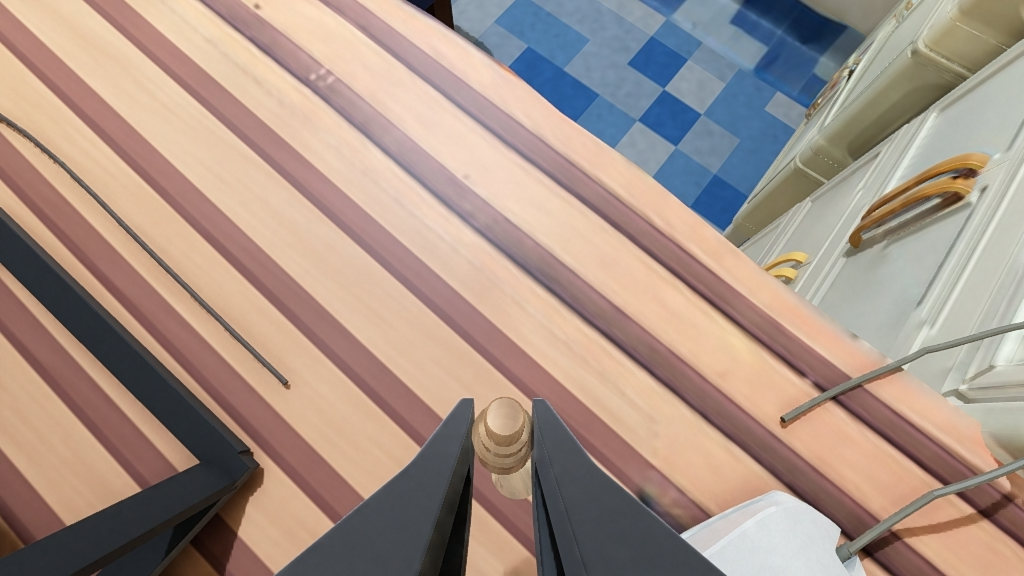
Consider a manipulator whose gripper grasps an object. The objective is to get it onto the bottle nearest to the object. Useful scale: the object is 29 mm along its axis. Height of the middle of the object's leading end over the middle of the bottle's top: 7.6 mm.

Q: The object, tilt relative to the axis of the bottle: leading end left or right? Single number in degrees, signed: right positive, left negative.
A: 0
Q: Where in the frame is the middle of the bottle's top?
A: (518, 476)
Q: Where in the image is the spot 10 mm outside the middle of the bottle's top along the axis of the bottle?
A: (520, 482)
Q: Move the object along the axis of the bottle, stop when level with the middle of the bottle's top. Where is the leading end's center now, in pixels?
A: (503, 442)
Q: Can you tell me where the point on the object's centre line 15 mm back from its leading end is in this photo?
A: (504, 431)
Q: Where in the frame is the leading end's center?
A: (503, 444)
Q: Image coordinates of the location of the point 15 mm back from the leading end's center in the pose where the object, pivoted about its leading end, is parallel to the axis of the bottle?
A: (504, 448)
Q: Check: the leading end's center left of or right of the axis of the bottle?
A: Left
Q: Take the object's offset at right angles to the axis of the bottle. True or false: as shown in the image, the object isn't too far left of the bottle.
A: False
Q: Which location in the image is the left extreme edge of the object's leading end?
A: (474, 444)
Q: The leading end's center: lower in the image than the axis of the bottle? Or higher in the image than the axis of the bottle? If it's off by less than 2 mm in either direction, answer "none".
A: Higher
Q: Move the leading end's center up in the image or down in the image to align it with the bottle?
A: Down
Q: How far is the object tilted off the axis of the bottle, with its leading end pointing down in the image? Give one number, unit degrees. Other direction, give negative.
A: 13
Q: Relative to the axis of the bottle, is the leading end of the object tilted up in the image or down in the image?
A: Down
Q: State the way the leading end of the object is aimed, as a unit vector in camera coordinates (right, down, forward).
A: [-0.02, 0.47, 0.88]
